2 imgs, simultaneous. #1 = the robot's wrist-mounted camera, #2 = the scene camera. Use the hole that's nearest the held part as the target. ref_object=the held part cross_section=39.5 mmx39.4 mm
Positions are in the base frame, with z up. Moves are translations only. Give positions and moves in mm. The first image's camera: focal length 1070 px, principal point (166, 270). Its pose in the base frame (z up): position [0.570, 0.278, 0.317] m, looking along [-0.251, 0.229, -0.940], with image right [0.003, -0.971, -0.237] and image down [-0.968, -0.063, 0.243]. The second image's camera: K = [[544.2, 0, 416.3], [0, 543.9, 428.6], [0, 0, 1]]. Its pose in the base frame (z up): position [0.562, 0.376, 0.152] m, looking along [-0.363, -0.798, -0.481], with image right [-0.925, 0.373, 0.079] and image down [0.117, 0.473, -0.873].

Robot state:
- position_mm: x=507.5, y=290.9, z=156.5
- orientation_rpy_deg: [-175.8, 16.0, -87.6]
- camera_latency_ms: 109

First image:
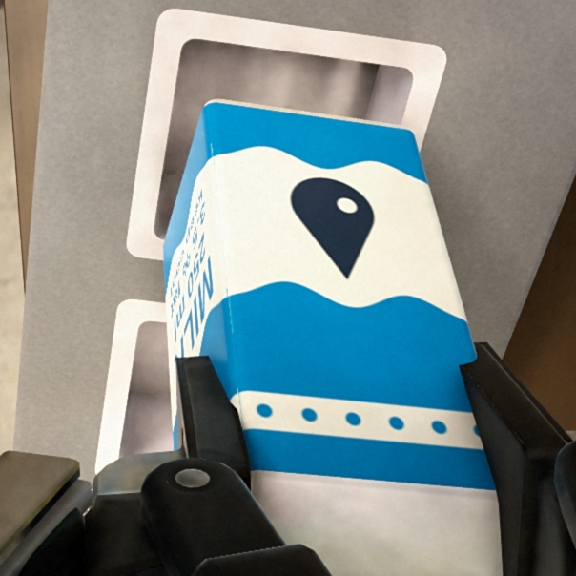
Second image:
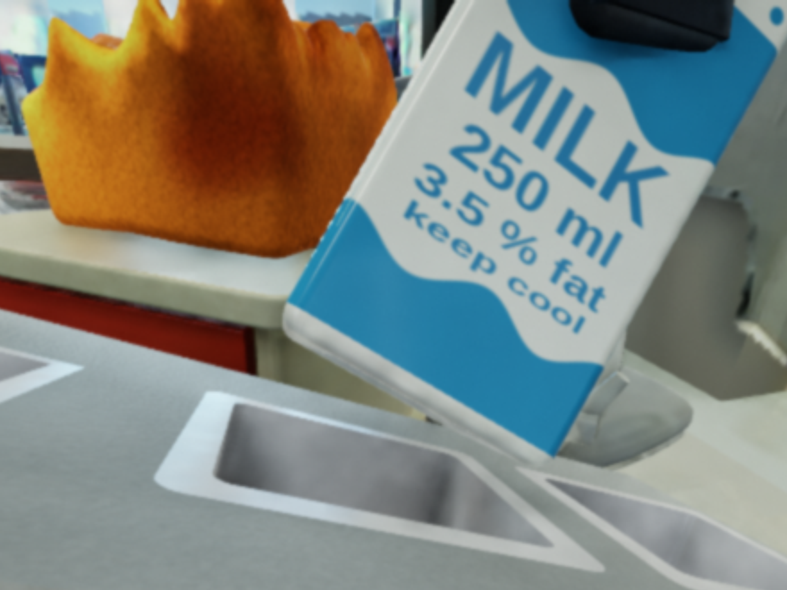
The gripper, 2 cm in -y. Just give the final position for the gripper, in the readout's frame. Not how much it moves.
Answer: x=507.5, y=270.9, z=156.5

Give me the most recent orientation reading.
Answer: [-175.8, 16.0, -87.6]

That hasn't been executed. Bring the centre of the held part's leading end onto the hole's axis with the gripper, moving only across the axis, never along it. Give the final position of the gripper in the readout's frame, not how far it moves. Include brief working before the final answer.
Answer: Now at x=507.5, y=290.9, z=156.5
Move by x=-0.3, y=-0.3, z=-0.2
x: 507.5 - 0.3 = 507.2
y: 290.9 - 0.3 = 290.6
z: 156.5 - 0.2 = 156.3
Answer: x=507.2, y=290.6, z=156.3
